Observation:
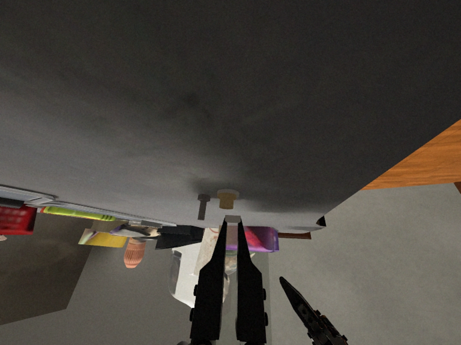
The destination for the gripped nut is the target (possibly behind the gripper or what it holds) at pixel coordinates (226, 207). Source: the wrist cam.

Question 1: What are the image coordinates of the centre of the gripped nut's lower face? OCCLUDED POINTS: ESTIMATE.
(232, 215)

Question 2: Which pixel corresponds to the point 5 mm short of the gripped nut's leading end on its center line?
(232, 222)

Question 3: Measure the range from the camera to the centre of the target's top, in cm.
10.4 cm

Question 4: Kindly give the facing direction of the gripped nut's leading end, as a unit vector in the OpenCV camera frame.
[0.05, -0.95, 0.30]

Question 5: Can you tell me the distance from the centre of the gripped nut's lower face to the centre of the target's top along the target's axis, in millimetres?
3 mm

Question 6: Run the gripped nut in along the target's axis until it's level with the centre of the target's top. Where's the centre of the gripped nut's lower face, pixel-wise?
(233, 210)

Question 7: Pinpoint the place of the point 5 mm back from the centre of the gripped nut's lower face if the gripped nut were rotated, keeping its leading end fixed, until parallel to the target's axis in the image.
(232, 222)

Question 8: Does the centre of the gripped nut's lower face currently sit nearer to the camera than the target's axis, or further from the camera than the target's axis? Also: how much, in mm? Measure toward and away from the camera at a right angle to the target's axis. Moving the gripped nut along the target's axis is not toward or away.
Unclear from this view: probably between 2 mm further and 17 mm further. I'd look again from closer, or from another side.

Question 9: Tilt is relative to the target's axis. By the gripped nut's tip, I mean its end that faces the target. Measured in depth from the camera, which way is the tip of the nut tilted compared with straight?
Toward the camera

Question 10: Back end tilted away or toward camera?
away
